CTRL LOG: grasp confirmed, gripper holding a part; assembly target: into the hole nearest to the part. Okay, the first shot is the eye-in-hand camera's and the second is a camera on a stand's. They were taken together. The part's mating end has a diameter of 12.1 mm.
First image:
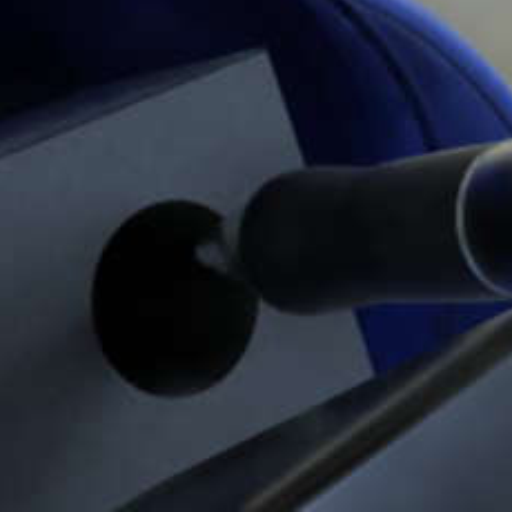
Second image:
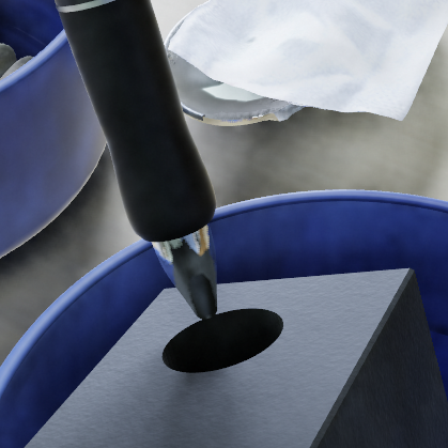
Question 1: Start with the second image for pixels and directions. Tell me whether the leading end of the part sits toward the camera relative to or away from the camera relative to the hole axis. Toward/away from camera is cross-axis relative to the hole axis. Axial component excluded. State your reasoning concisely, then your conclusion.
The second image: leading end at x=207, y=314, hole at x=222, y=339
The first image: leading end at x=207, y=252, hole at x=177, y=297
Let g be the gap along the axis, d the offset away from the second image's camera, and s the offset to the right in the second image
s ≈ -0.9 mm
In the second image it looks 3.8 mm out along the axis: 0.91 g + 0.42 d = 3.8
In the first image it looks -3.7 mm across the axis (down is positive): -0.76 d + 0.65 s = -3.7
Solving: g = 2.3 mm, d = 4.1 mm
So: away
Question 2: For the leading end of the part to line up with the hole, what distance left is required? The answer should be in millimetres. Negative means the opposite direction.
-0.9
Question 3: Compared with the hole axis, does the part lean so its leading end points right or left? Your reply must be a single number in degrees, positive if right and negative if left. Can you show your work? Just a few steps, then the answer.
Leading end at x=207, y=314
30 mm back along its center line: x=140, y=114
If it were straight, that would be at x=143, y=113
The difference has a component of 3.3 px left
At about 7.74 px/mm, that's 3.3 / 7.74 = 0.4 mm
Its tail end leans asin(0.4 / 30) = 1° that way, so its leading end points right
So: 1
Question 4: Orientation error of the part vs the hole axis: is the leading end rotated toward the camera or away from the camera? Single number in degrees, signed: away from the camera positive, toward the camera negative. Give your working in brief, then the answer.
If it were straight, the part would be seen about 66° from end-on
It's seen about 65° from end-on
Its tail end leans 66 - 65 = 1° toward the camera, so its leading end points away from the camera
So: 1
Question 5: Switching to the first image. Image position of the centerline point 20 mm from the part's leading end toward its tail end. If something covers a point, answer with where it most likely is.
x=328, y=239
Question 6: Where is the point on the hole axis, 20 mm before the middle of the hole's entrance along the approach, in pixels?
x=299, y=288
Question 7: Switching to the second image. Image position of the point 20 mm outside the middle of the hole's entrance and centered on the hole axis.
x=180, y=206
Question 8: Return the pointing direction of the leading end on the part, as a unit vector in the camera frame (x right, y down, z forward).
[0.27, 0.90, 0.35]
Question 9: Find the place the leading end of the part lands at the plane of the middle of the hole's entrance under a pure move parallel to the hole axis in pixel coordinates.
x=212, y=329
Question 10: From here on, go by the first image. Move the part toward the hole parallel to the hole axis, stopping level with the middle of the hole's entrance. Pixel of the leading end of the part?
x=194, y=253
